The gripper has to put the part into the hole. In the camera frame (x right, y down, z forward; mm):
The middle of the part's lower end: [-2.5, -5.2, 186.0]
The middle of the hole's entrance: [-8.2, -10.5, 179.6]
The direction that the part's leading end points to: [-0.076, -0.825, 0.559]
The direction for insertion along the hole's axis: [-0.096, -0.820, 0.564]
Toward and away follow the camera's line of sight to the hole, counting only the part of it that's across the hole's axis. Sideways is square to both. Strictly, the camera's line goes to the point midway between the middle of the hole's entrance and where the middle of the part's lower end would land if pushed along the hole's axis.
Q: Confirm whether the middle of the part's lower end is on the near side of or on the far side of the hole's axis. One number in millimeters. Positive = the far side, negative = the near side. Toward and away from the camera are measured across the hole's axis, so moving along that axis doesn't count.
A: 8
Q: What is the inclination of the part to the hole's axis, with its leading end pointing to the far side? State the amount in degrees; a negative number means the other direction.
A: 0
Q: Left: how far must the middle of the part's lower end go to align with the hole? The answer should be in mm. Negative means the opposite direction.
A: 5
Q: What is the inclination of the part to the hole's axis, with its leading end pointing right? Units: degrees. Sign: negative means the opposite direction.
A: 1
